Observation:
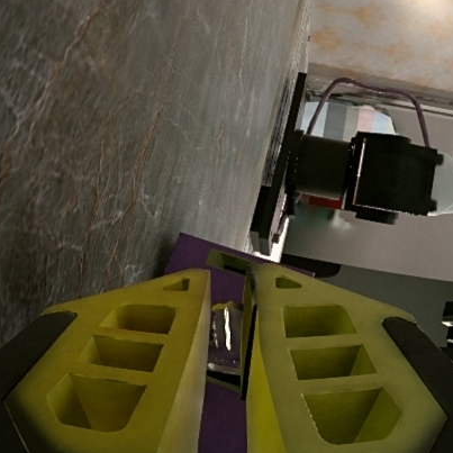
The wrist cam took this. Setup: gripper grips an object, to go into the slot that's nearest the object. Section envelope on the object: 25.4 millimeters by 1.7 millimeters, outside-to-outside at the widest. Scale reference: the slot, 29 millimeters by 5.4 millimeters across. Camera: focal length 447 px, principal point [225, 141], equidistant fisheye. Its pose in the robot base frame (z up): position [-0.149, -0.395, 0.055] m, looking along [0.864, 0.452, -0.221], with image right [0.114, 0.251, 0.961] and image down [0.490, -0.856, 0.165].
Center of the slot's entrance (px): [216, 374]
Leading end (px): [231, 371]
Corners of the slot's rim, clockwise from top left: [179, 353], [258, 380], [253, 395], [174, 366]
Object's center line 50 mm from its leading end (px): [229, 306]
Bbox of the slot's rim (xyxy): [174, 353, 258, 395]
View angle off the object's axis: 16.9°
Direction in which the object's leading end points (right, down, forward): [0.02, 0.72, 0.69]
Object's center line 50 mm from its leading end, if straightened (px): [207, 371]
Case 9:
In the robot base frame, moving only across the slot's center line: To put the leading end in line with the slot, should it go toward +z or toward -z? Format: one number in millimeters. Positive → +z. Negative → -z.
-6
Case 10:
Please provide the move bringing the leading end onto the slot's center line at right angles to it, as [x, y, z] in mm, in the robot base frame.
[0.0, -2.6, -6.2]
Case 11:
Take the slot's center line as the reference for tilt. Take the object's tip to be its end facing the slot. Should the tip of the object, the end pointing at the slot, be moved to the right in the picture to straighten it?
Yes
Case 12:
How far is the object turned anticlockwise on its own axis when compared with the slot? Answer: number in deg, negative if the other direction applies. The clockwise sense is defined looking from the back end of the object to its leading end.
+10.6
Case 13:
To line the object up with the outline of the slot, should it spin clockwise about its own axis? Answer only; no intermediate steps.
Yes
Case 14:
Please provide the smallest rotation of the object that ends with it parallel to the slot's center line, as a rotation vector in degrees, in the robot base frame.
[0, -1, 18]
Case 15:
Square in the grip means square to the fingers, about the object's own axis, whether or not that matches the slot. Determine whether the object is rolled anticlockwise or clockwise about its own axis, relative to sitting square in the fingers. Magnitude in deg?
Clockwise, 8.9°
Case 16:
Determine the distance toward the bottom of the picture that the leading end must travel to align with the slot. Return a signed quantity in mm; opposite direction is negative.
+1
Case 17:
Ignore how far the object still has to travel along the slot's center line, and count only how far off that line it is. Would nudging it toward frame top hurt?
Yes
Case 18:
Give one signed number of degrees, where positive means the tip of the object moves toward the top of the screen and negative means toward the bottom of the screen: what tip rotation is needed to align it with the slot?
16.8
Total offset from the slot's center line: 7 mm
